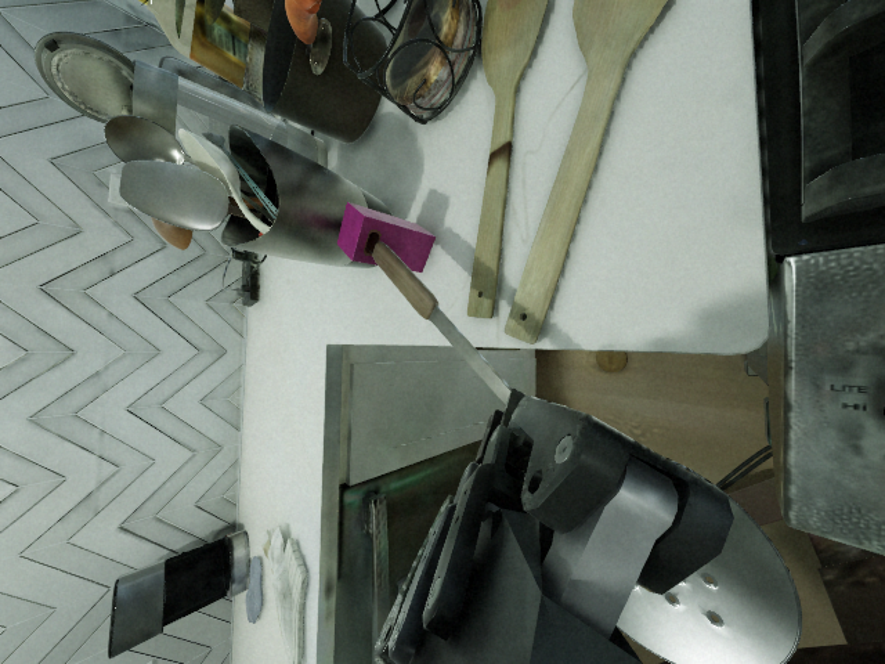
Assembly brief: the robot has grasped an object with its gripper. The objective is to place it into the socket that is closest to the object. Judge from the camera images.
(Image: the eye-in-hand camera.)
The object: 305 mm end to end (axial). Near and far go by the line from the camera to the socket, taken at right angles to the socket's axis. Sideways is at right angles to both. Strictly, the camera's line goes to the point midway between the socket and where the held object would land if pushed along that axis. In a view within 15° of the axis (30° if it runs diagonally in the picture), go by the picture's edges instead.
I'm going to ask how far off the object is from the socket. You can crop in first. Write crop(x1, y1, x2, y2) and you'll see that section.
crop(290, 180, 430, 320)
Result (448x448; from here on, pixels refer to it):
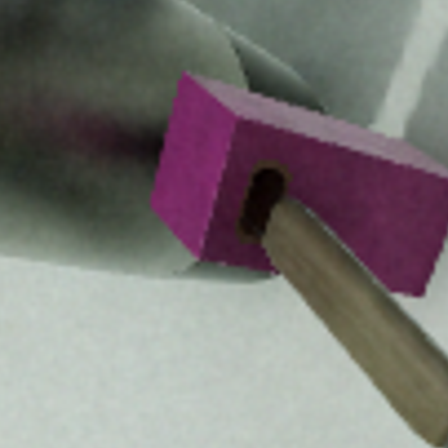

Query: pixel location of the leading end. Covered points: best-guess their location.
(277, 220)

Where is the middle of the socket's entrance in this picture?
(262, 203)

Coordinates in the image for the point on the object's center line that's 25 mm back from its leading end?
(317, 265)

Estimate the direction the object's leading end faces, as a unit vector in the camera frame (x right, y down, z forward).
[-0.56, -0.64, 0.53]

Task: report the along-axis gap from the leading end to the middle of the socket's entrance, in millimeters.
3.8

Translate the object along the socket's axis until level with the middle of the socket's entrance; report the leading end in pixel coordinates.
(272, 215)

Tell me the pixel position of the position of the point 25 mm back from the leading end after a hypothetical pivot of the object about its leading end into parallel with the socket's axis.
(316, 257)

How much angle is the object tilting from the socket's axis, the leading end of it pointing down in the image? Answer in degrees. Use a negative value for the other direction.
-3

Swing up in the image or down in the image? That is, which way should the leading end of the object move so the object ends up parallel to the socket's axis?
down

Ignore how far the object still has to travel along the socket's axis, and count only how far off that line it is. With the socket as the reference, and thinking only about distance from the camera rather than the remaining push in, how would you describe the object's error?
Further from the camera than the target

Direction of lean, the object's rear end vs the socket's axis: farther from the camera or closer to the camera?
farther
